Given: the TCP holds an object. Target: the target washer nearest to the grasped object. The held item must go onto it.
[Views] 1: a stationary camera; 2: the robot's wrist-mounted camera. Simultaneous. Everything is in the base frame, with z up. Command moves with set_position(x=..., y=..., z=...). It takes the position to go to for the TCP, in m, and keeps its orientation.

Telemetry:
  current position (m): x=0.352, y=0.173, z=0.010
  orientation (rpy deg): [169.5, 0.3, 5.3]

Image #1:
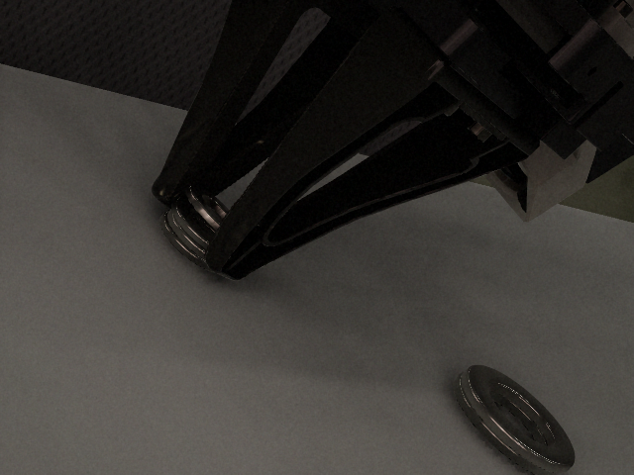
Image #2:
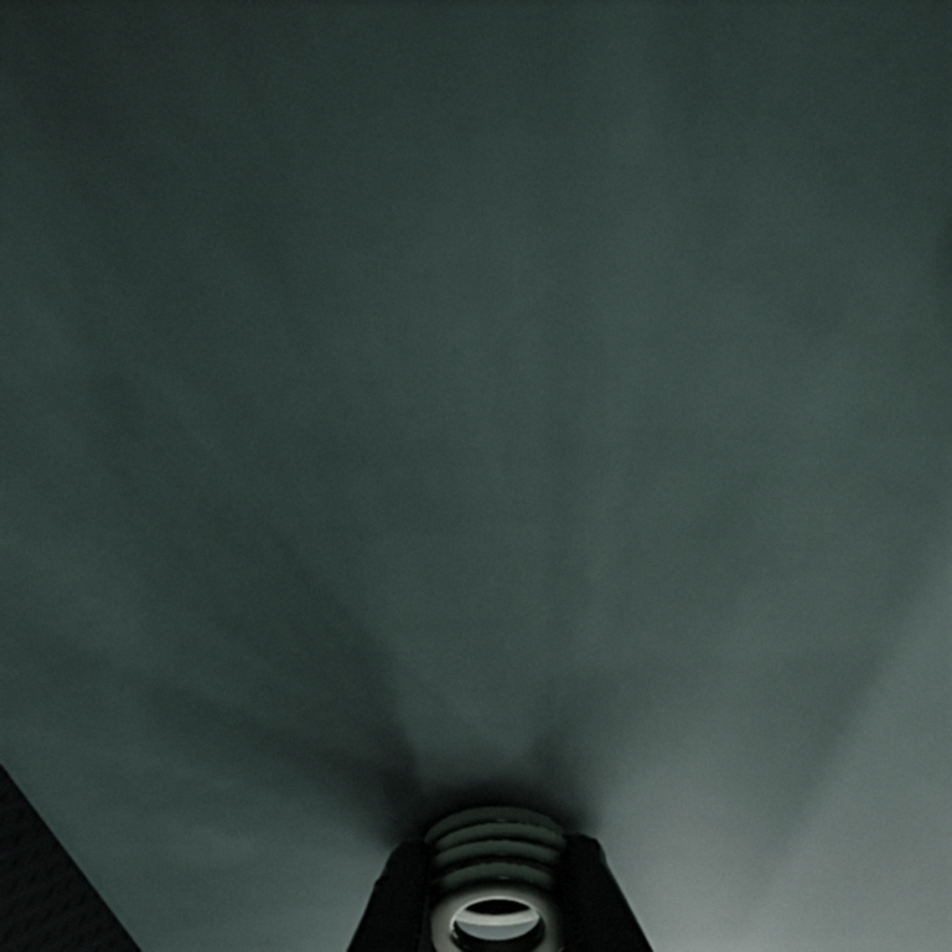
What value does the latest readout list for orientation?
[169.5, 0.3, 5.3]
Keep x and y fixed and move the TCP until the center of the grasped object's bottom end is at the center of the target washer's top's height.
set_position(x=0.352, y=0.173, z=0.008)
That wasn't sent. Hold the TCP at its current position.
set_position(x=0.352, y=0.173, z=0.010)
